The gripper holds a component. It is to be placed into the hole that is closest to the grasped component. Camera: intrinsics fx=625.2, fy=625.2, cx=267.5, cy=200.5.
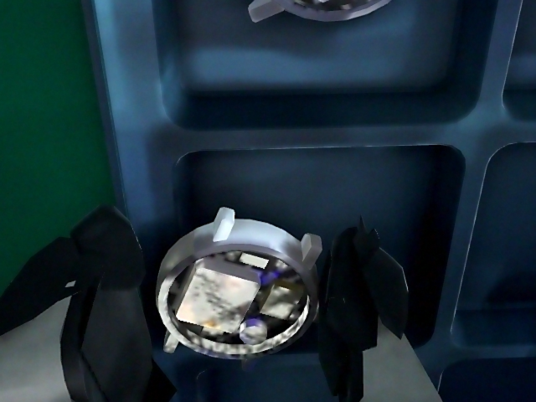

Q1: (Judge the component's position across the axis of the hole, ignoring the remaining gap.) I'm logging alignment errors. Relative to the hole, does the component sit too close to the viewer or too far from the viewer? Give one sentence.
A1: It sits too far from the viewer.
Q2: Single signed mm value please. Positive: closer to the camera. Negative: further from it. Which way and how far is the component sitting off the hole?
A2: -1.1
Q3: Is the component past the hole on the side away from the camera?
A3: Yes
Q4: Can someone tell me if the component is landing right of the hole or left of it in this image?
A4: It's landing left of it.
